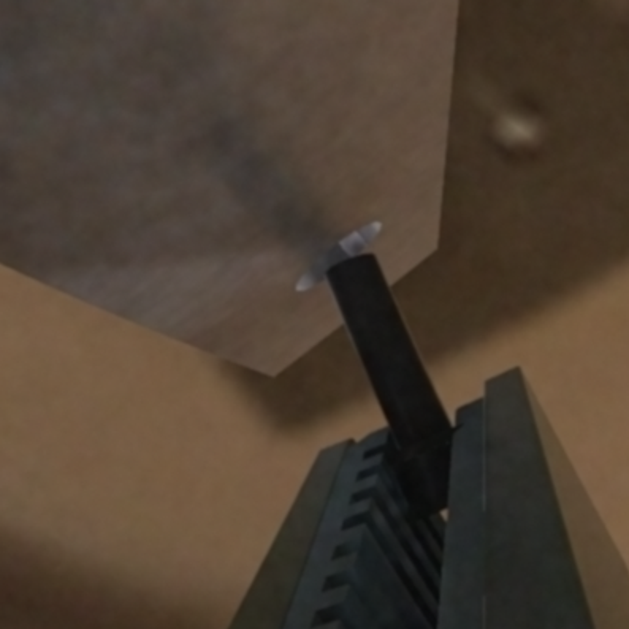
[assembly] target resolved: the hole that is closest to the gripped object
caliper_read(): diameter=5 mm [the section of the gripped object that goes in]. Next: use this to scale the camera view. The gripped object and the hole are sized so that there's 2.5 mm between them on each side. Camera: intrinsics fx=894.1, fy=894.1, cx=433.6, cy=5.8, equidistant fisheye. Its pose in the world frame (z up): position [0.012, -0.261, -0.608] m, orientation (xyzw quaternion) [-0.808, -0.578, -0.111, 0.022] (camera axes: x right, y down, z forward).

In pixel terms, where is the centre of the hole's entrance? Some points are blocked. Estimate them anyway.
(339, 257)
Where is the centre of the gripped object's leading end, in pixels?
(349, 265)
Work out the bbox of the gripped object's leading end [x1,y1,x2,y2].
[324, 252, 375, 277]
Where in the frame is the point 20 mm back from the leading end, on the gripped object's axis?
(441, 471)
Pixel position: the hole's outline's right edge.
(381, 223)
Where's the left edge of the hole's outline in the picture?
(296, 290)
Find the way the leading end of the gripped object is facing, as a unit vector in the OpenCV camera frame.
[-0.40, -0.79, 0.46]
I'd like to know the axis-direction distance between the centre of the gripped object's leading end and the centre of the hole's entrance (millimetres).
1.6 mm
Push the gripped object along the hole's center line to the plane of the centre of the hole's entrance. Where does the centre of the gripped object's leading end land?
(338, 251)
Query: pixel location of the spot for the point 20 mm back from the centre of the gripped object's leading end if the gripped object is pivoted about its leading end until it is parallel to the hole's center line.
(497, 437)
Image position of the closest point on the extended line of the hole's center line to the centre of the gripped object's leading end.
(349, 270)
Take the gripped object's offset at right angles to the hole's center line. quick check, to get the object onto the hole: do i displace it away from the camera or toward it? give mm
away from the camera, 2.0 mm
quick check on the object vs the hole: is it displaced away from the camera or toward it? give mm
toward the camera, 2.0 mm
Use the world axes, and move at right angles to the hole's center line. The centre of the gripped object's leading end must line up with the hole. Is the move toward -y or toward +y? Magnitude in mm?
-y, 0.2 mm
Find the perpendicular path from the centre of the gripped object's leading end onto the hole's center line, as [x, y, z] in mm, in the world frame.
[1.2, -0.2, -1.7]
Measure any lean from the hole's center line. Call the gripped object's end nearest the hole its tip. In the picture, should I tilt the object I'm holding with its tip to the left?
Yes
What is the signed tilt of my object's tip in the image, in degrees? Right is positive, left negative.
16.0°
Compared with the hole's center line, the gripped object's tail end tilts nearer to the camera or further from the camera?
Nearer
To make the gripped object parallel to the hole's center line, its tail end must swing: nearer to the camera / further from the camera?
Further
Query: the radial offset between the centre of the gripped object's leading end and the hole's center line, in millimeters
2.0 mm
